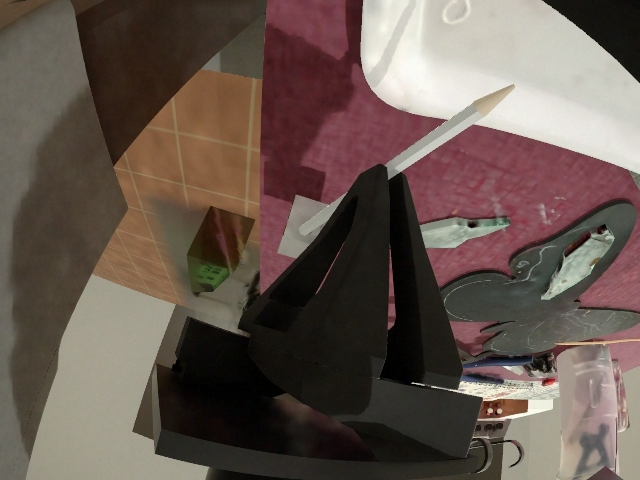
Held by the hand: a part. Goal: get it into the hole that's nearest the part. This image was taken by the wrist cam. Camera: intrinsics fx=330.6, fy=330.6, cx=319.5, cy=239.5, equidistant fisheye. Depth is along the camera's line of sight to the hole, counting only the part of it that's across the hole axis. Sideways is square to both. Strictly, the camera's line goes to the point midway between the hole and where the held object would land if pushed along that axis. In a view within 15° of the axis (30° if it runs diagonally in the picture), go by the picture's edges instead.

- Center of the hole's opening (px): [312, 227]
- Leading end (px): [303, 230]
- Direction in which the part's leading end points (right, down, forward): [-0.51, 0.31, 0.80]
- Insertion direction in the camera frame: [-0.21, 0.32, 0.92]
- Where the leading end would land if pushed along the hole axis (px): [301, 235]
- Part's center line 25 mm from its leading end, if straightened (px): [312, 211]
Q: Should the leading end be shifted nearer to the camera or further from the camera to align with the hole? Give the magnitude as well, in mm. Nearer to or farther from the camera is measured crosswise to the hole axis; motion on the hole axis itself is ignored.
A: 7.5 mm further
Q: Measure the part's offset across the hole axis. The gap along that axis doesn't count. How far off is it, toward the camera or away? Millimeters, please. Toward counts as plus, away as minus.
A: +7.5 mm
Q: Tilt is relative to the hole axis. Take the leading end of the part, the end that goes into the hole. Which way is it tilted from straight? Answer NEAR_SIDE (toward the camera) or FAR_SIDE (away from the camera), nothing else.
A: NEAR_SIDE
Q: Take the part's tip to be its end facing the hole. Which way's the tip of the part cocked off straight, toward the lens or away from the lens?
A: Toward
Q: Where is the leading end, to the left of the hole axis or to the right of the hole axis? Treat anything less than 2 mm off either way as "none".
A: Left
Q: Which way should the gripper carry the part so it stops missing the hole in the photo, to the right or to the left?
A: It should carry it to the right.
